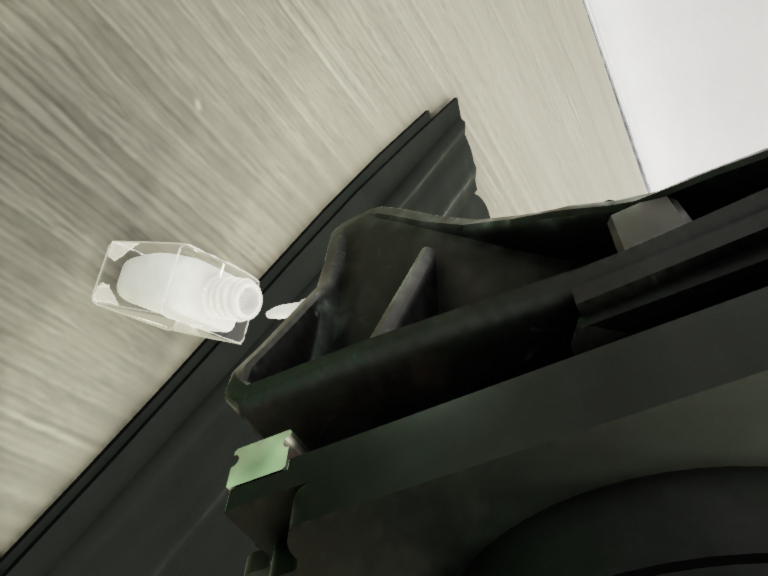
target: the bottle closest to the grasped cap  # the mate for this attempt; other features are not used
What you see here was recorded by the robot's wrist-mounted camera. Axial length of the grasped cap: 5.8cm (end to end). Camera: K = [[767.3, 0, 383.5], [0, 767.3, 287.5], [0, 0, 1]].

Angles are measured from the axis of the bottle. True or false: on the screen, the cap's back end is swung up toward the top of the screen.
True

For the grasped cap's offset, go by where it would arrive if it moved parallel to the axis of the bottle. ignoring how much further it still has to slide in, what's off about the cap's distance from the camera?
it's too far

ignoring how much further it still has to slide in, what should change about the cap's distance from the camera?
make it closer
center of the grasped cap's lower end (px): (268, 314)
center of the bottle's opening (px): (249, 300)
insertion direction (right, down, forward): [-0.82, -0.08, 0.57]
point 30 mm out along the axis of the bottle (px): (339, 312)
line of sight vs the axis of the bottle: 46°
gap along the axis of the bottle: 4.3 mm
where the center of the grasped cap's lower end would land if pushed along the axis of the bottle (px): (256, 313)
